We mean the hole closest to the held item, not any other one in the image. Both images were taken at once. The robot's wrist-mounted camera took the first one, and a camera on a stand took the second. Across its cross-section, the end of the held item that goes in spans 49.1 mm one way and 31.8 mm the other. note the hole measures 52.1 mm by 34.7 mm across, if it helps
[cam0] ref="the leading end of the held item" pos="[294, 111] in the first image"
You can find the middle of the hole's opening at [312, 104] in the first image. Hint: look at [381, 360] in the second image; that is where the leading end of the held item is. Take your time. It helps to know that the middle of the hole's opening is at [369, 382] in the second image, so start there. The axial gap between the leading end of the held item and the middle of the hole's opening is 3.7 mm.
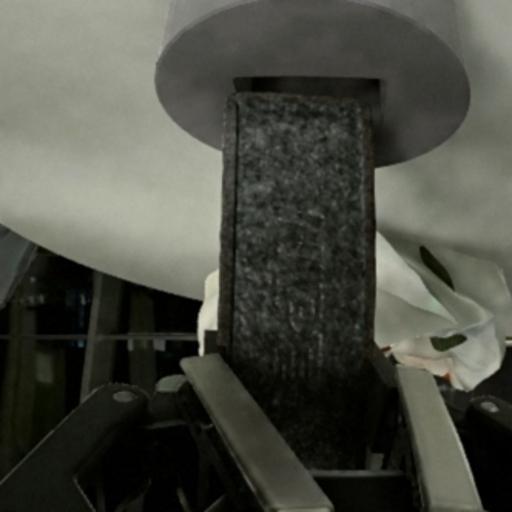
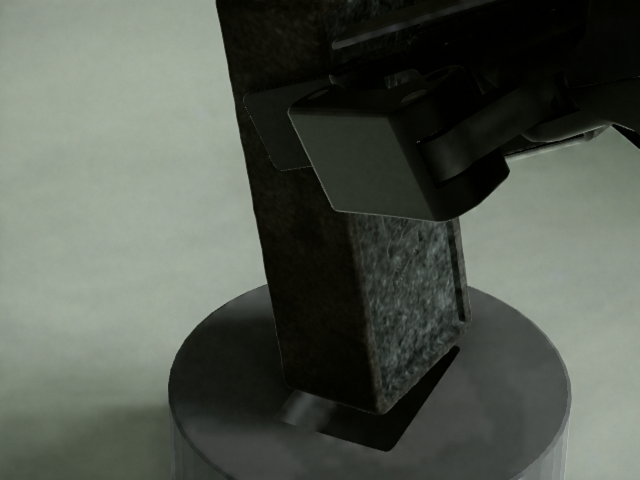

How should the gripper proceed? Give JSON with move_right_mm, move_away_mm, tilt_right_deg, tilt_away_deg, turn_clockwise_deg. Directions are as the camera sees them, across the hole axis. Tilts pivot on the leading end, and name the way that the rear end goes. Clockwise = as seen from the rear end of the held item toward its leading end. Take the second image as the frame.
{"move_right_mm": -3.1, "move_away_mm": -5.3, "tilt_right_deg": 8, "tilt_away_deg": -1, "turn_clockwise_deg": -11}

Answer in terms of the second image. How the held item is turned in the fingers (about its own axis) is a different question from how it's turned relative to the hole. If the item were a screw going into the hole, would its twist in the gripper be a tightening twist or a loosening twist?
It would be a loosening twist of 5 degrees.

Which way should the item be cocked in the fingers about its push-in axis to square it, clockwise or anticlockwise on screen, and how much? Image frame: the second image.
clockwise, 5°
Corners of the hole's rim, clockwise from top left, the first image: [230, 77], [388, 79], [382, 132], [247, 128]
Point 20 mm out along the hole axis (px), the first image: [310, 152]
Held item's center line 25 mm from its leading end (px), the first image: [295, 177]
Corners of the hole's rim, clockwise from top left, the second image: [351, 316], [462, 347], [389, 453], [272, 418]
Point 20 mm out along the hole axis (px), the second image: [371, 324]
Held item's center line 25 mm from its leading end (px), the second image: [370, 286]
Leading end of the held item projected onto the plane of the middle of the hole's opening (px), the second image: [381, 370]
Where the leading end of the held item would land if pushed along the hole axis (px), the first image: [294, 103]

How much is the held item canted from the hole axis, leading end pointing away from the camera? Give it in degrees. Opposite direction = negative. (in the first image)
-8

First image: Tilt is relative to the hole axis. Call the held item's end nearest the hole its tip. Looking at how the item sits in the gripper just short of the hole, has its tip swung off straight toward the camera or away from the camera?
Its tip has swung 8° toward the camera.
